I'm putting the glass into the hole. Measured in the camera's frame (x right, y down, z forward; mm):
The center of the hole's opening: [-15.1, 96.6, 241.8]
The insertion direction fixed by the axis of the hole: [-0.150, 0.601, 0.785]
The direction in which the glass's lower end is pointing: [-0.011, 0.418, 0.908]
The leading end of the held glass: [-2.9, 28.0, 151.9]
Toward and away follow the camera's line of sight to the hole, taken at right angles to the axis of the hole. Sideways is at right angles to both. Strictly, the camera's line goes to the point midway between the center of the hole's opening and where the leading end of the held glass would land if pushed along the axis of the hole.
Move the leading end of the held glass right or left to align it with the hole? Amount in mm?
Right, 4.7 mm
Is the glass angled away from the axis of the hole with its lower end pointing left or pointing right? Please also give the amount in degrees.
Right, 3.9°
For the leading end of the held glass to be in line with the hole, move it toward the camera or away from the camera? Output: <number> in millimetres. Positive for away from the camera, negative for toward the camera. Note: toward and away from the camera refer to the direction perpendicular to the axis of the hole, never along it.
1.5
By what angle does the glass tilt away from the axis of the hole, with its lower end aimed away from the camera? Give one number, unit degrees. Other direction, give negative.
14.4
